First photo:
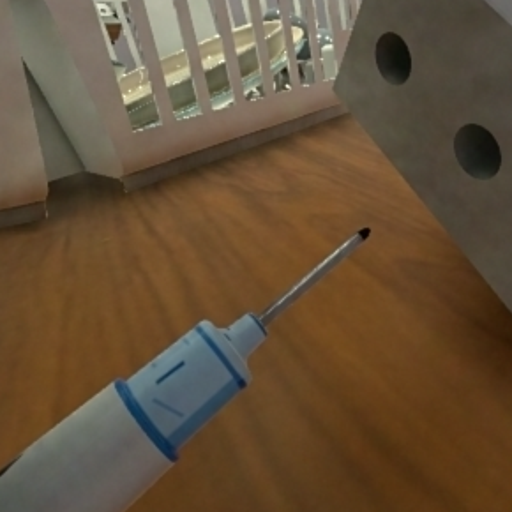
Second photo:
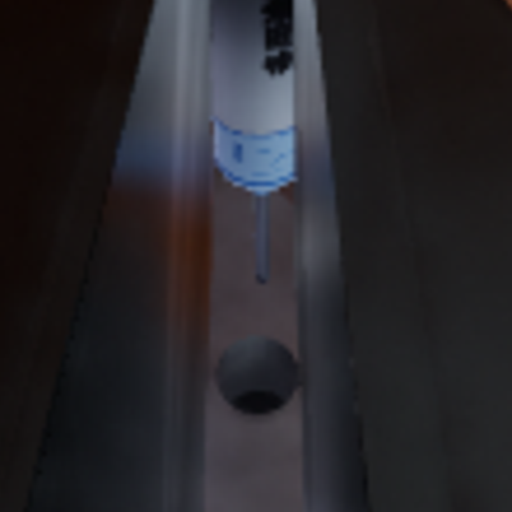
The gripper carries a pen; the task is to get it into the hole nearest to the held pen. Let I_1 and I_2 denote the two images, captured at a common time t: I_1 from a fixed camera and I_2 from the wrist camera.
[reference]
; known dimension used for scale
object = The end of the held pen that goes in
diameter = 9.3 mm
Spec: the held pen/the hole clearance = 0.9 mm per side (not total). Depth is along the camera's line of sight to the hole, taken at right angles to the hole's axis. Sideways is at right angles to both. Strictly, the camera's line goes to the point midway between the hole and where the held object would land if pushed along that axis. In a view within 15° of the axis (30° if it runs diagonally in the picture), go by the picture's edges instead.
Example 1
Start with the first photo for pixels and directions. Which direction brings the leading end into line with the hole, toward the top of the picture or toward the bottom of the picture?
up
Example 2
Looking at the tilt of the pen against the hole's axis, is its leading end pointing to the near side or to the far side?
near side
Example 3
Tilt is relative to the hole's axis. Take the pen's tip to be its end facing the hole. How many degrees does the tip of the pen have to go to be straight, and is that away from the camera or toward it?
5.5°, away from the camera
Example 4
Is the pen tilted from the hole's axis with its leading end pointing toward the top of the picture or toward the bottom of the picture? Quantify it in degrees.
up, 11.1°
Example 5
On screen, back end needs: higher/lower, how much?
Higher, 11.1°
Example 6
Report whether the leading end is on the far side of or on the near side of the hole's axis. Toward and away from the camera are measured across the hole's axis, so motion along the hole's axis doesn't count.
far side
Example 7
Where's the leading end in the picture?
(368, 229)
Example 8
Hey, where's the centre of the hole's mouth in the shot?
(476, 152)
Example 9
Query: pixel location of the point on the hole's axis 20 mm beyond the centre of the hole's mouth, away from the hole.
(399, 191)
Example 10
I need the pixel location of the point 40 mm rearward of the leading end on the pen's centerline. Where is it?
(73, 482)
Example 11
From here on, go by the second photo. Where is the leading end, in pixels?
(262, 280)
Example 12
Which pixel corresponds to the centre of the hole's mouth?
(257, 374)
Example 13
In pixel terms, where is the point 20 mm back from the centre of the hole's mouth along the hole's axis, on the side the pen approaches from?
(256, 329)
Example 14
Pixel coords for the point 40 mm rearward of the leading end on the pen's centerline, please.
(259, 42)
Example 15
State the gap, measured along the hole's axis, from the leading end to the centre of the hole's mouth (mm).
26.5 mm
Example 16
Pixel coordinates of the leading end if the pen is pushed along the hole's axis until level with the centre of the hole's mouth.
(263, 348)
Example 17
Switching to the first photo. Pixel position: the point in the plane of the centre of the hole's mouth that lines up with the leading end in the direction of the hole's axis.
(475, 170)
